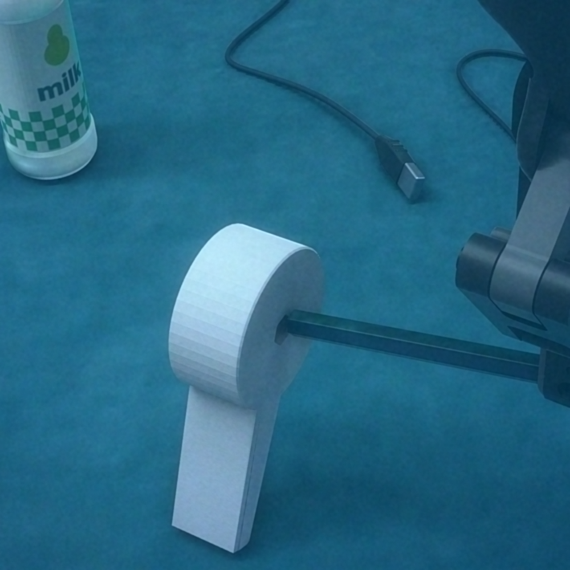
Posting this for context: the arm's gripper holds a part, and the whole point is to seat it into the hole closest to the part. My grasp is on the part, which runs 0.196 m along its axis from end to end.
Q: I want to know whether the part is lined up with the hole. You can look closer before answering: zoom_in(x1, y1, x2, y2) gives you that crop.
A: zoom_in(260, 270, 400, 410)
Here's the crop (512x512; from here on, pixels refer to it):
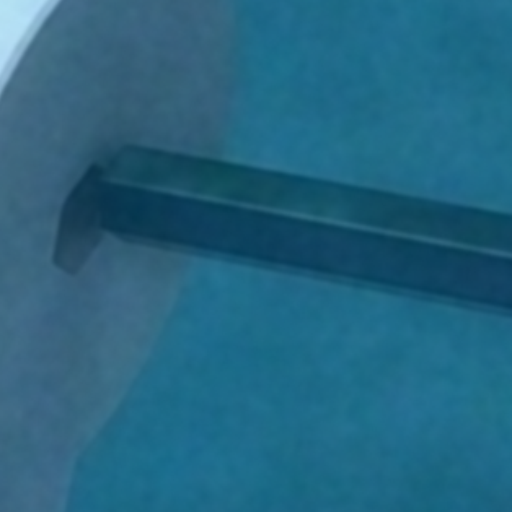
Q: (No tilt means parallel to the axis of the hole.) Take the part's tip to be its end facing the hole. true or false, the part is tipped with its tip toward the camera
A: false
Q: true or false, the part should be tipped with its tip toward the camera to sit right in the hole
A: true
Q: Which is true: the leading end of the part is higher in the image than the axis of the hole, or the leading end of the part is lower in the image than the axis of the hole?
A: higher
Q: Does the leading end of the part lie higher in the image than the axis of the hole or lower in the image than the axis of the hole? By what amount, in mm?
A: higher, 3.1 mm
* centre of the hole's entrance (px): (85, 217)
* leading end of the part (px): (122, 192)
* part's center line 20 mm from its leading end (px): (327, 231)
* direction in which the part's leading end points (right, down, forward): [-0.82, -0.14, 0.55]
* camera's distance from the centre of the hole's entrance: 43.4 cm
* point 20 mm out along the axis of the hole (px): (297, 296)
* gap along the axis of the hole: 2.2 mm
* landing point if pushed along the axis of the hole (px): (99, 183)
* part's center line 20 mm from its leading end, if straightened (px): (335, 270)
